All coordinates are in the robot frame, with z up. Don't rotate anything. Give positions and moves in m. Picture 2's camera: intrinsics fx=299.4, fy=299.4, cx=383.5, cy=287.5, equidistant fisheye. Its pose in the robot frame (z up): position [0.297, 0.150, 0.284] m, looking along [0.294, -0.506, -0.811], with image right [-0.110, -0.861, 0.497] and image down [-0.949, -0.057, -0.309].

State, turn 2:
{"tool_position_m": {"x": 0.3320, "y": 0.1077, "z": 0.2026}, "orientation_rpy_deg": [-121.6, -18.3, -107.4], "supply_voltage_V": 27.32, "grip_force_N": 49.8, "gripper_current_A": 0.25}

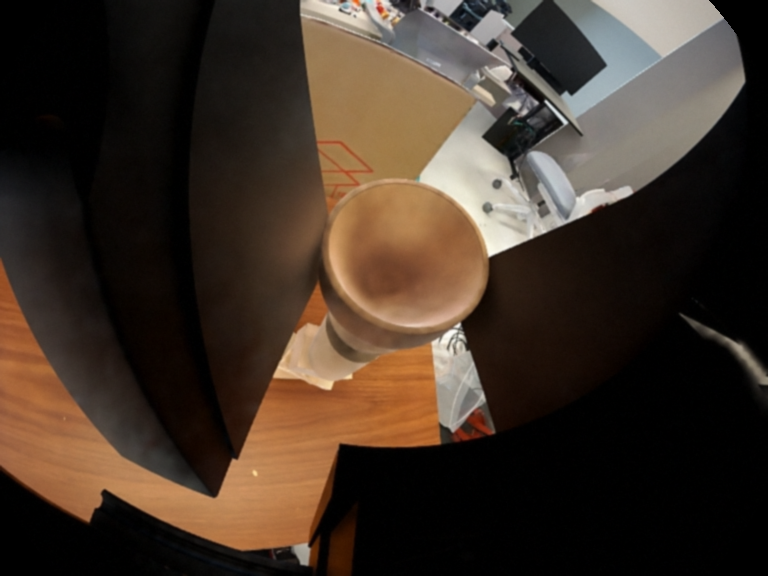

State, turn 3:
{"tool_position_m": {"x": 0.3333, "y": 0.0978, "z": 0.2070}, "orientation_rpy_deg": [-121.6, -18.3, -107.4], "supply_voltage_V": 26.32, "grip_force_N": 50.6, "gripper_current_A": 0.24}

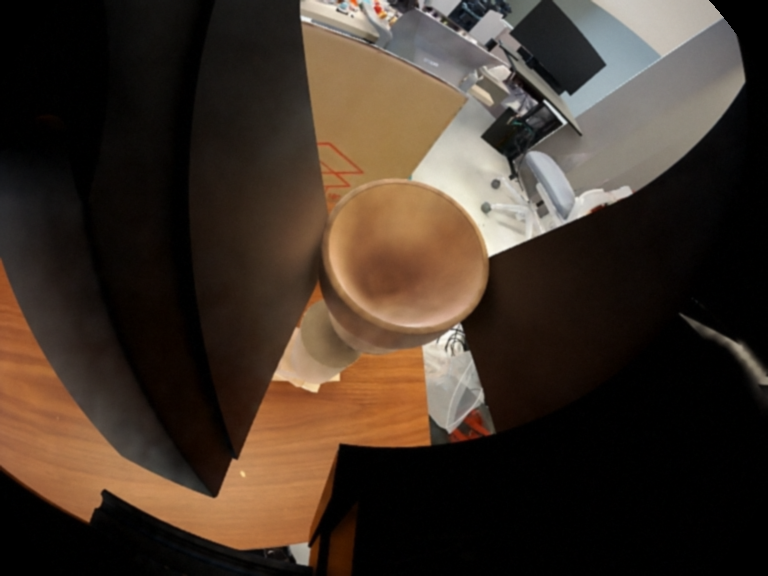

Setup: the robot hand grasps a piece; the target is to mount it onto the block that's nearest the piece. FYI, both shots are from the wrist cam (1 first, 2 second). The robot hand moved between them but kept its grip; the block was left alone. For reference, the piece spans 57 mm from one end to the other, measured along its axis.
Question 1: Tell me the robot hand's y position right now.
0.0978 m

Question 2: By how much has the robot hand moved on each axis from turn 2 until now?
{"x": 0.0013, "y": -0.0099, "z": 0.0044}

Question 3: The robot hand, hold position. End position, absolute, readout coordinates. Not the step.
{"x": 0.3333, "y": 0.0978, "z": 0.2070}
